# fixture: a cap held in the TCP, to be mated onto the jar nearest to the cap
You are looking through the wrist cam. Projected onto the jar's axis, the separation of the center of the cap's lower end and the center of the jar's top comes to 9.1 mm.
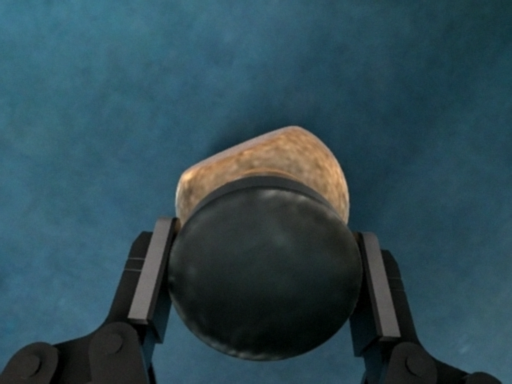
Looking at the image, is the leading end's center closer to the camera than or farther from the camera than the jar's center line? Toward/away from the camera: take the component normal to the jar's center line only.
Farther
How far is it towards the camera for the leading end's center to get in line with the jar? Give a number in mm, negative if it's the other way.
+4.9
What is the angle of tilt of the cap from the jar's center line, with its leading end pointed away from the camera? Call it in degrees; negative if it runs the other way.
-3
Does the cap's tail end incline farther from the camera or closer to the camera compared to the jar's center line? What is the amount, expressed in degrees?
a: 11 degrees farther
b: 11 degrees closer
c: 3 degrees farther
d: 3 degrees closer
c
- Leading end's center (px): [263, 259]
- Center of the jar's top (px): [264, 238]
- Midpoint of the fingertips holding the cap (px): [265, 239]
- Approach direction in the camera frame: [0.00, -0.22, 0.98]
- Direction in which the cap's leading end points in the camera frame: [0.00, -0.27, 0.96]
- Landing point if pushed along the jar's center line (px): [263, 250]
